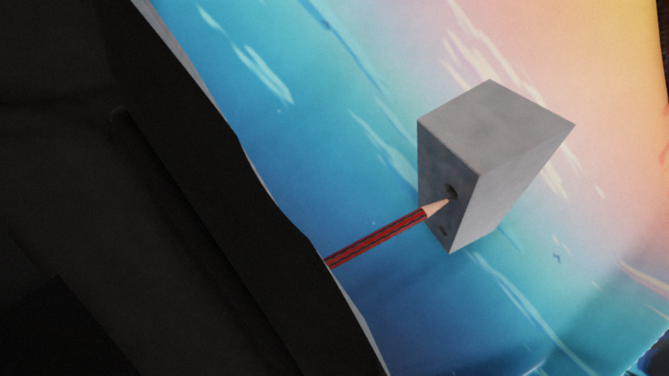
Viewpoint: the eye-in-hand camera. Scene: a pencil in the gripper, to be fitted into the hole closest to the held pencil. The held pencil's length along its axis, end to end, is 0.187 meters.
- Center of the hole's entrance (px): (451, 191)
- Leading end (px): (454, 196)
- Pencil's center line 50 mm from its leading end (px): (374, 239)
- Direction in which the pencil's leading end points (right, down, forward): [0.88, -0.48, -0.03]
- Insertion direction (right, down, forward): [0.88, -0.48, -0.04]
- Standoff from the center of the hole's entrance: 1.1 mm
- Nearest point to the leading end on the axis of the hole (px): (449, 192)
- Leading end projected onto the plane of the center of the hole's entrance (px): (456, 195)
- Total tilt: 1 deg
